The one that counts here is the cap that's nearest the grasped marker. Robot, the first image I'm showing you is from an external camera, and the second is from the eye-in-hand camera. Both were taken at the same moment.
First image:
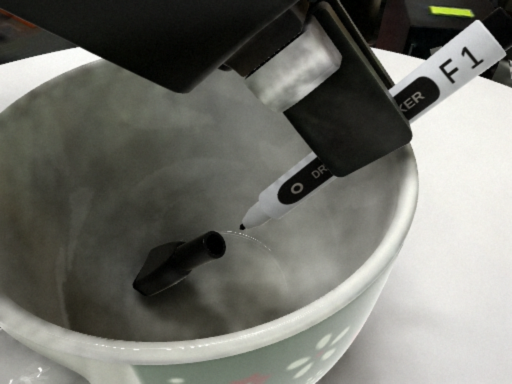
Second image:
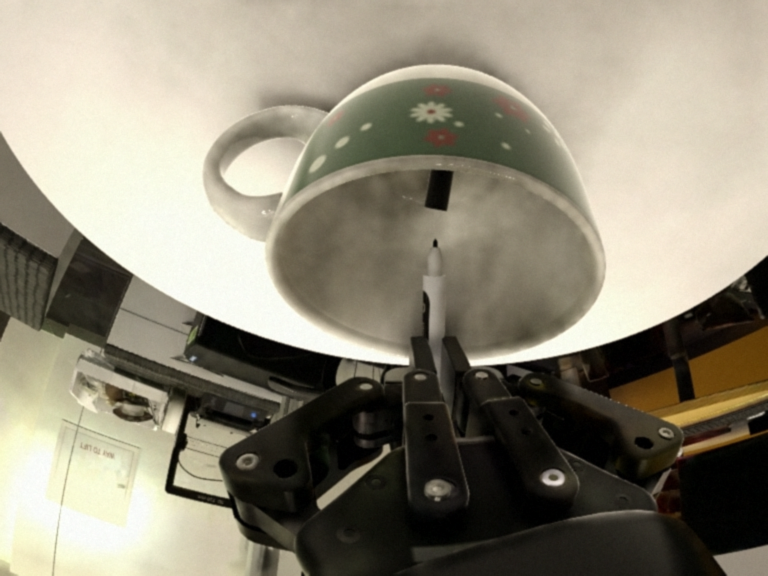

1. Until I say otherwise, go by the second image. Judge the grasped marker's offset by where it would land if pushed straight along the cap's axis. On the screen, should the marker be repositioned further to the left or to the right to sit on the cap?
It should be repositioned further to the left.

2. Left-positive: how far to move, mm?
2.2 mm

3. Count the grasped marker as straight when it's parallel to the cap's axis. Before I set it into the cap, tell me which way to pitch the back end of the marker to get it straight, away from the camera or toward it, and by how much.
Away from the camera by 4°

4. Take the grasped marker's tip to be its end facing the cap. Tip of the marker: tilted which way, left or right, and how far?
10° to the left
